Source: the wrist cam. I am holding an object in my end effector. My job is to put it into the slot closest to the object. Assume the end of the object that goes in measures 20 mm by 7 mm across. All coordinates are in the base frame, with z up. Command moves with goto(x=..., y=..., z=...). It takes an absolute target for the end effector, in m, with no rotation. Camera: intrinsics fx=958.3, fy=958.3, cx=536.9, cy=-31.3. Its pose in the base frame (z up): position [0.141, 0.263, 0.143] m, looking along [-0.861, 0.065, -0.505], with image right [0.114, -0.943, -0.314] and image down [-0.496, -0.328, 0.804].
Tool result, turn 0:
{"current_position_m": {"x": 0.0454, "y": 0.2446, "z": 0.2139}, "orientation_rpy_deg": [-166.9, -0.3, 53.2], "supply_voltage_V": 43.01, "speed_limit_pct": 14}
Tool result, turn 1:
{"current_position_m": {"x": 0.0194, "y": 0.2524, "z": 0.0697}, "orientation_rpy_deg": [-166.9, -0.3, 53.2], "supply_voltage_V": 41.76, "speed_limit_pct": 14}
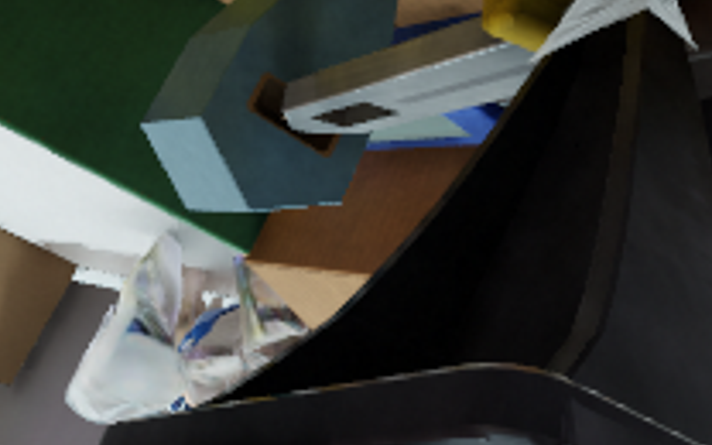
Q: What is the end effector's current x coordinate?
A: 0.0194

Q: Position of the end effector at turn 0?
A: {"x": 0.0454, "y": 0.2446, "z": 0.2139}

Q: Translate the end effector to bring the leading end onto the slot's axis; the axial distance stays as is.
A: goto(x=0.0191, y=0.2521, z=0.0695)
